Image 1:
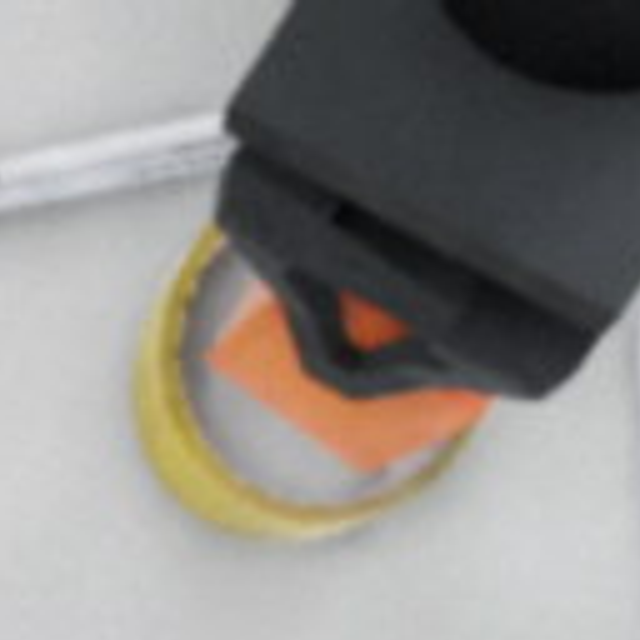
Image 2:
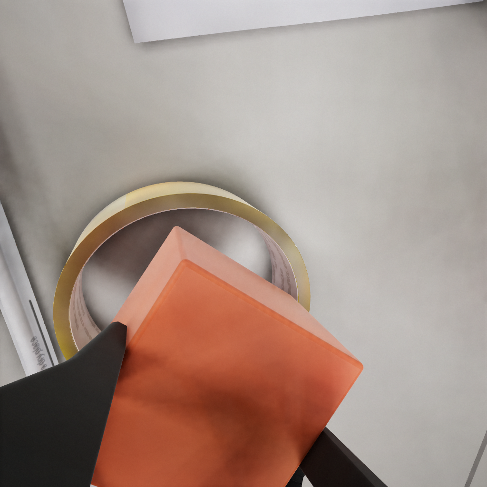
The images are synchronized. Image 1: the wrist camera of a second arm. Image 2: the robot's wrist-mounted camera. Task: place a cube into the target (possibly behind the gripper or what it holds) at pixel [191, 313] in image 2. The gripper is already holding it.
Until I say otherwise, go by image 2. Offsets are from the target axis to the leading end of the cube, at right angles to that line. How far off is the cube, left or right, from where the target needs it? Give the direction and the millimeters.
0.7 mm right
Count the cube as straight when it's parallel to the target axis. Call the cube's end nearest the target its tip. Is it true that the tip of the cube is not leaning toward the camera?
Yes
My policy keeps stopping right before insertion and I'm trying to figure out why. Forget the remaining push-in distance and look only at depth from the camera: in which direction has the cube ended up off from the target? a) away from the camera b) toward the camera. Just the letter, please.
a
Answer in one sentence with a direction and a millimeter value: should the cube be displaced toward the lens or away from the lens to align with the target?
It should be displaced 1.5 mm toward the lens.
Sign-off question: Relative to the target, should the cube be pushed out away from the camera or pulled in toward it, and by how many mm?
In toward the camera, 1.5 mm
